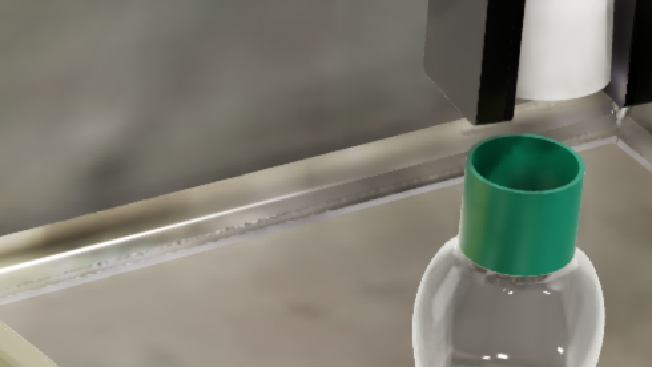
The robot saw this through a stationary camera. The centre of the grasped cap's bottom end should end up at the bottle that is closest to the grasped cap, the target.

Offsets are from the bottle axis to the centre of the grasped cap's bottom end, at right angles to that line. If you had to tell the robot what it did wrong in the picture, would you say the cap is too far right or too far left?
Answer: I'd say it's too far right.
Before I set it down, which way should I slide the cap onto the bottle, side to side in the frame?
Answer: Left
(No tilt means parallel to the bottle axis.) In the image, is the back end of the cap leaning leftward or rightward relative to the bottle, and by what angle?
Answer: Leftward, 4°
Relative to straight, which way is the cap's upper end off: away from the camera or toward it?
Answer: Its upper end is off away from the camera.
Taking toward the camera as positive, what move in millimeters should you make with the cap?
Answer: -3.1 mm
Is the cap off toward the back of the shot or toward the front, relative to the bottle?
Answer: Toward the front
